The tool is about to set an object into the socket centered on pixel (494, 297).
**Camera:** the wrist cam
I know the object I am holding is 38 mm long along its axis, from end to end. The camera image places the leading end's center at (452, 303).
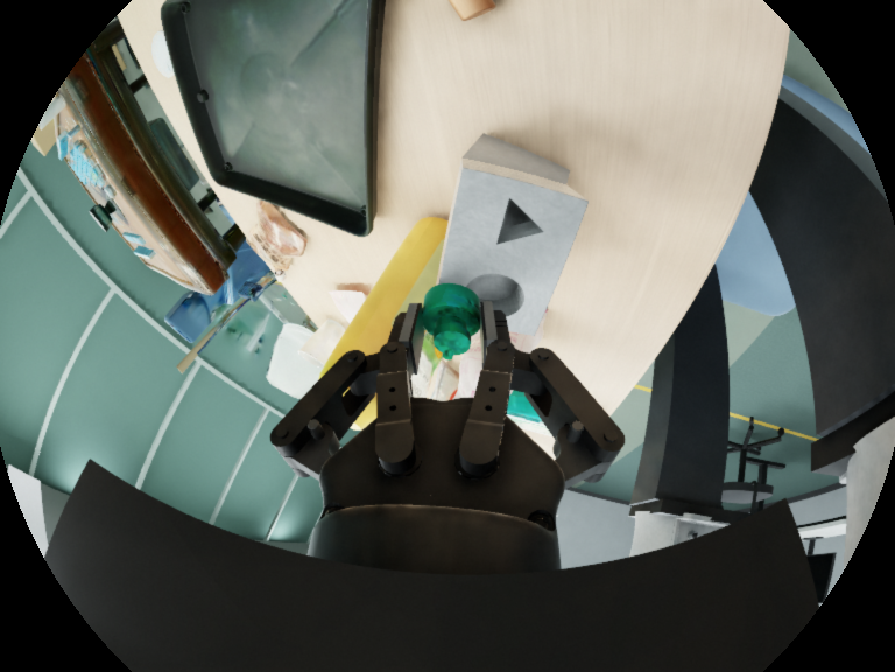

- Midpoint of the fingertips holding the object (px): (451, 321)
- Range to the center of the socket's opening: 20.6 cm
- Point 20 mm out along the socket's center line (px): (497, 315)
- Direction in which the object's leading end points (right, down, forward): [0.02, -0.67, 0.74]
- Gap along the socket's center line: 8.8 mm
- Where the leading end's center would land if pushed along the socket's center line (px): (452, 295)
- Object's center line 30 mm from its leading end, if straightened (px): (451, 333)
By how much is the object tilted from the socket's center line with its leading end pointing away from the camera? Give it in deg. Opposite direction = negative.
-3
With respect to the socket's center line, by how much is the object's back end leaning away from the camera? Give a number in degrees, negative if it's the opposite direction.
3
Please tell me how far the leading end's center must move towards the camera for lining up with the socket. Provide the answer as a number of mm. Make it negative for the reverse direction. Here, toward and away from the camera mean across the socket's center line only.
-3.5
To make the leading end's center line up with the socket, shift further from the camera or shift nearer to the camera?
Further
